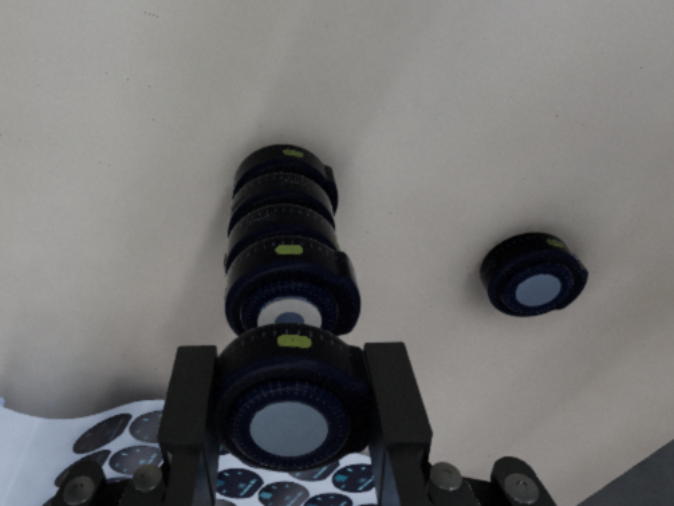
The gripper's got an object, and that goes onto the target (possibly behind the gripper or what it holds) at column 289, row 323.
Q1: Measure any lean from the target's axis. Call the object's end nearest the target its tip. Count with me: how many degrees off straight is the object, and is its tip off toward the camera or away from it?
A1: 8 degrees, away from the camera.
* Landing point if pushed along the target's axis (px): x=288, y=320
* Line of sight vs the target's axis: 47°
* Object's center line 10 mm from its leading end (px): x=293, y=420
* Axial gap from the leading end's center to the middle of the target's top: 16 mm
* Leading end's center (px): x=292, y=379

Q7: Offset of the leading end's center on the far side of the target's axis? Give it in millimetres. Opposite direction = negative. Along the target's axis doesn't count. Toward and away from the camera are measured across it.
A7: -1

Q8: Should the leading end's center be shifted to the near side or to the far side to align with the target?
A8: Far side
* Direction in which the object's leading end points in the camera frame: [0.04, -0.47, 0.88]
